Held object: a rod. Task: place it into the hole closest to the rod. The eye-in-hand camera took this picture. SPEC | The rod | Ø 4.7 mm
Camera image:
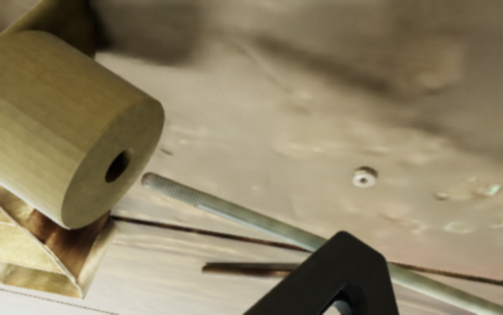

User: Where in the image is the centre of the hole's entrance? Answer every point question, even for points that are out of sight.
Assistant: (119, 165)
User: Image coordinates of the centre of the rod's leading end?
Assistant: (142, 177)
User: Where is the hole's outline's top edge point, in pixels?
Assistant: (132, 148)
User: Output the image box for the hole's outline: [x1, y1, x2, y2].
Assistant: [105, 148, 133, 182]
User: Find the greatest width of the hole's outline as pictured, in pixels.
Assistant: 42 px
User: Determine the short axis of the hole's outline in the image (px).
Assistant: 15 px
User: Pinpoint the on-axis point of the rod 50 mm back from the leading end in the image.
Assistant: (316, 244)
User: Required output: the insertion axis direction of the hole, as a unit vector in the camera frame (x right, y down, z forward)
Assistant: [-0.84, -0.53, 0.07]
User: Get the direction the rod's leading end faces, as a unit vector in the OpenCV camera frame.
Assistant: [-0.92, -0.37, -0.10]
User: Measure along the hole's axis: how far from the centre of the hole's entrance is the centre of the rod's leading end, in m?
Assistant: 0.0055 m
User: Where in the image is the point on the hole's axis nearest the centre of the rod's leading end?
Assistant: (137, 177)
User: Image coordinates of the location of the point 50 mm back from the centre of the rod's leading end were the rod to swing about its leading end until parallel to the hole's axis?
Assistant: (306, 285)
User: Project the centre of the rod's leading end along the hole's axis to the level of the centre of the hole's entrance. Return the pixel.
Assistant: (125, 166)
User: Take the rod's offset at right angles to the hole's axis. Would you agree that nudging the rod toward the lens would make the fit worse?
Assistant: No
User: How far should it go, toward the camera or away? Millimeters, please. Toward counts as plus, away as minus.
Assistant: +3.9 mm
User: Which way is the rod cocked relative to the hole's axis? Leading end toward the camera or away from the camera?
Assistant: toward
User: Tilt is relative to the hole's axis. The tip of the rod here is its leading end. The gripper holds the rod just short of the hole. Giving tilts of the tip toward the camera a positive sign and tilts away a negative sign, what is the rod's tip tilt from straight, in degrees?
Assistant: +8°
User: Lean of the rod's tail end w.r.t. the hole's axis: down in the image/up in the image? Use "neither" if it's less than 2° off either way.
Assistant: up
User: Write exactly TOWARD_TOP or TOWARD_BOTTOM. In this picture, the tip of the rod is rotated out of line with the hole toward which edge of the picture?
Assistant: TOWARD_BOTTOM
